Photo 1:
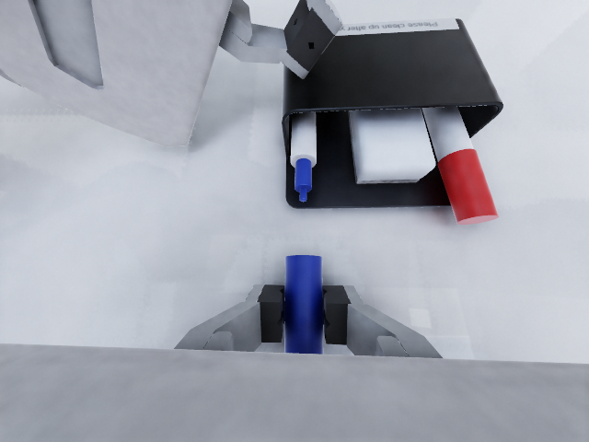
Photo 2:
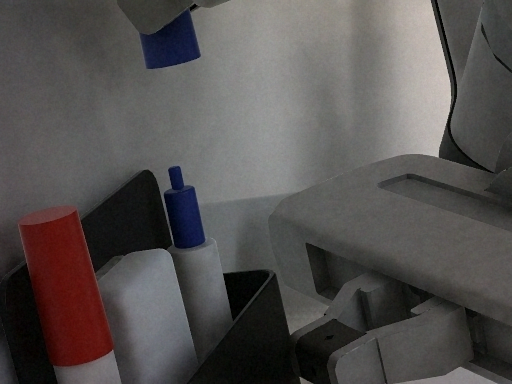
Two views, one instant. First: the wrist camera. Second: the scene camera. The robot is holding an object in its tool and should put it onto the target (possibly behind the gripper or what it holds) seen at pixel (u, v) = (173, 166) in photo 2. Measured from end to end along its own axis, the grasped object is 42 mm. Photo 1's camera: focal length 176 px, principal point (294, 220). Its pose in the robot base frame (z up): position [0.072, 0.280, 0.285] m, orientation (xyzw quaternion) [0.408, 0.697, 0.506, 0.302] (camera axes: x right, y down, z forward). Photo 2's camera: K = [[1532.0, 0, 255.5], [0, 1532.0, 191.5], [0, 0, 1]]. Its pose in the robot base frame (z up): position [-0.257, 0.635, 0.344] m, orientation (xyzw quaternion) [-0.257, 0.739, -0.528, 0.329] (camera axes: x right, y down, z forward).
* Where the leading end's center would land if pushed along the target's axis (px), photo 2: (197, 163)
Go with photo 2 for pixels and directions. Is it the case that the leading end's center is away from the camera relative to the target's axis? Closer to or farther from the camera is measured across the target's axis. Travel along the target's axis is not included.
No
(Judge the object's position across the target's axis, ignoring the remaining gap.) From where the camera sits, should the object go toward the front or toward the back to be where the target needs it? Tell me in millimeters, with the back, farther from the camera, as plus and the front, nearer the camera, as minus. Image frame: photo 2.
+3.2 mm
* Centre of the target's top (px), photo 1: (303, 200)
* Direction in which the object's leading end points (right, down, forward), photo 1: [0.01, -0.95, 0.31]
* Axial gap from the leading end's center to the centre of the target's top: 35.5 mm
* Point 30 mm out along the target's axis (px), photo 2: (153, 81)
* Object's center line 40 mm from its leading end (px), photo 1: (303, 348)
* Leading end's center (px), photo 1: (303, 257)
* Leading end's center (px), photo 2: (173, 61)
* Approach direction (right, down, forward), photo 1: [0.01, -0.95, 0.30]
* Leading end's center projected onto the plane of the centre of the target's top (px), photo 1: (303, 194)
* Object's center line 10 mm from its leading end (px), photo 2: (166, 32)
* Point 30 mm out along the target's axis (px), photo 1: (303, 249)
